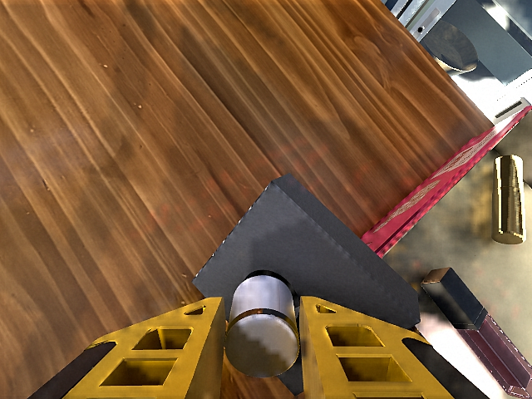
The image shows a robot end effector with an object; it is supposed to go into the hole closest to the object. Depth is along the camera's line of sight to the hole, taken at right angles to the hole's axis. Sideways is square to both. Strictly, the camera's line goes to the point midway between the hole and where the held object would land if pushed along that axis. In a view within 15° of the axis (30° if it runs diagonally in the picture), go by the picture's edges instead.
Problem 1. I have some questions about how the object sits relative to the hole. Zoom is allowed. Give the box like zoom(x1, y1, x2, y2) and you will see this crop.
zoom(160, 220, 320, 380)
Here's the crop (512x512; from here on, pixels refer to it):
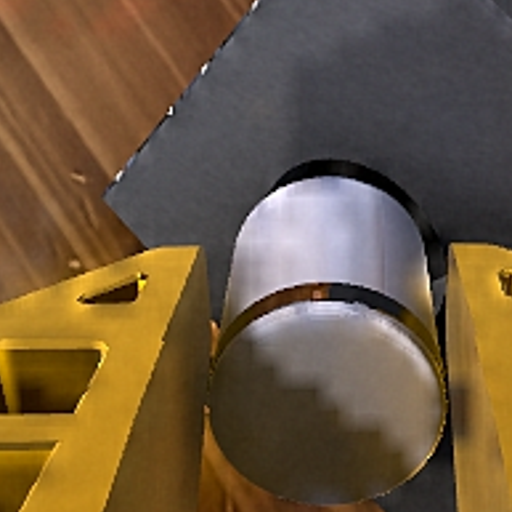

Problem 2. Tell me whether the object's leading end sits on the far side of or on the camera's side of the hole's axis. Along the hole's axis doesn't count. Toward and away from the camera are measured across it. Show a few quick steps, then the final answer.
Leading end at [329, 258], hole at [349, 253]
Gap along the axis ≈ 9.5 mm
Pushed straight in, it lands at [362, 215]
Its miss has a component of 37.6 px towards the camera
Scale that way ≈ 6.34 px/mm
Offset = 37.6 / 6.34 = 5.9 mm
=> camera's side

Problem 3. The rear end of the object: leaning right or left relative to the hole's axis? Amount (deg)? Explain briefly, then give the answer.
Leading end at [329, 258]
20 mm back along its center line: [326, 396]
If it were straight, that would be at [237, 376]
The difference has a component of 83.4 px right
At about 11.22 px/mm, that's 83.4 / 11.22 = 7.4 mm
Its rear end leans asin(7.4 / 20) = 22° that way, so its leading end points left
=> 22 degrees right
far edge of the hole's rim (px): [303, 313]
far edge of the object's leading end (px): [285, 328]
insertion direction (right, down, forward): [0.42, -0.23, 0.88]
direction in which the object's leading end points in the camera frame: [0.00, -0.28, 0.96]
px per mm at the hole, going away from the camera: 6.2
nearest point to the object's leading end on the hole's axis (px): [315, 298]
